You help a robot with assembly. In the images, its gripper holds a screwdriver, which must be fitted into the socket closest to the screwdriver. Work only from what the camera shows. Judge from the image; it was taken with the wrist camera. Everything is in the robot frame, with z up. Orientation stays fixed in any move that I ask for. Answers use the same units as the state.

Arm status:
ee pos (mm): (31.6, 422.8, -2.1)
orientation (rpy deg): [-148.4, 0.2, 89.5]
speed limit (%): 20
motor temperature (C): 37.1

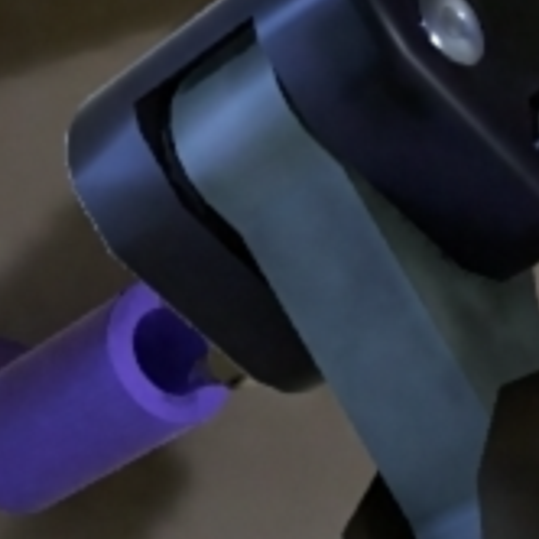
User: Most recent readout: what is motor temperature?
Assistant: 37.1 C
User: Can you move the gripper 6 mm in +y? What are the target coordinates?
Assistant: (31.6, 428.8, -2.1)
